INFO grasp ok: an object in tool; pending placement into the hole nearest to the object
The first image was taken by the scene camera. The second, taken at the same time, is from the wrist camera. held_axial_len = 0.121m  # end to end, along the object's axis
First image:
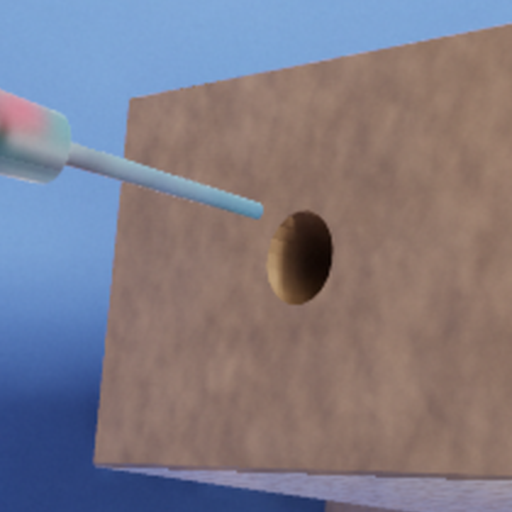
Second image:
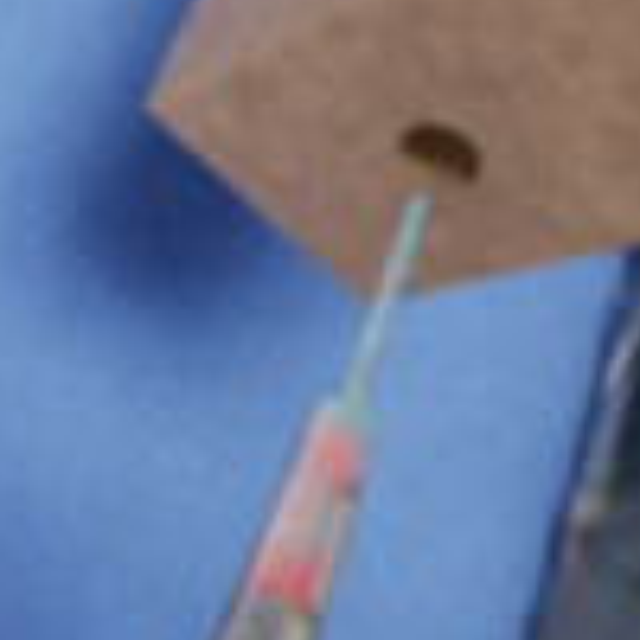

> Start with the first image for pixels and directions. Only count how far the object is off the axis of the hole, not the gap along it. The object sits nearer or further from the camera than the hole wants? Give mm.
Nearer, 1.5 mm.

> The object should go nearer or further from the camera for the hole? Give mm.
Further, 1.5 mm.

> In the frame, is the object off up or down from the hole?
up

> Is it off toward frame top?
Yes

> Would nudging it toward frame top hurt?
Yes
